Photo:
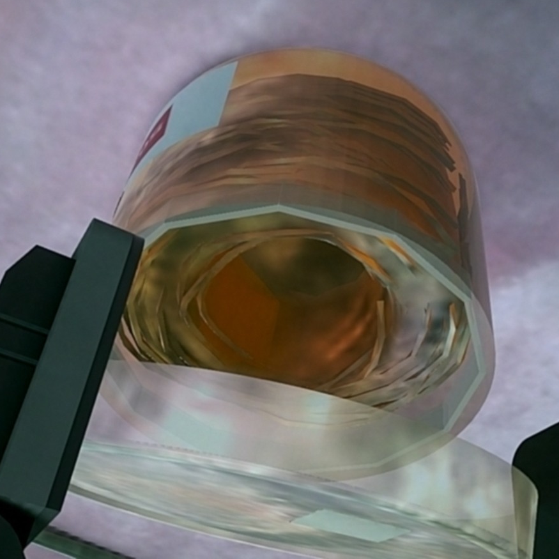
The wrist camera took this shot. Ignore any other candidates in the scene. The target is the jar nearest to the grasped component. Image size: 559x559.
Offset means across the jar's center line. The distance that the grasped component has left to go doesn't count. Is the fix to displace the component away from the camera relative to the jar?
Yes
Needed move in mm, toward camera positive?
-7.5 mm
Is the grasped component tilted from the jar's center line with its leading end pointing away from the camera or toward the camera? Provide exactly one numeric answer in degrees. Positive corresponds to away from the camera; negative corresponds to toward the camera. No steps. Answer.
-23
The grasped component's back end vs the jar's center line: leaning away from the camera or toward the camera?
away
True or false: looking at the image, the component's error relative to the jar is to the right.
True
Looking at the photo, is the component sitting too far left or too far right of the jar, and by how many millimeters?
Too far right, 0.6 mm
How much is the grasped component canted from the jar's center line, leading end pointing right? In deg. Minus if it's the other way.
+5
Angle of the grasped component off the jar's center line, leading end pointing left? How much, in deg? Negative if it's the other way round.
-5
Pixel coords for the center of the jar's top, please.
(286, 361)
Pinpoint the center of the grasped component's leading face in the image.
(275, 455)
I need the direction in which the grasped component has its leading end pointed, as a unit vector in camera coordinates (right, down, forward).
[0.19, -0.88, 0.44]
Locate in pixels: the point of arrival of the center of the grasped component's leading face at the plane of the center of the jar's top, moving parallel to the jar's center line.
(292, 337)
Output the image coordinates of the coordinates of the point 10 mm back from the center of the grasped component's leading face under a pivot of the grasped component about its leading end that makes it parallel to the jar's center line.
(268, 507)
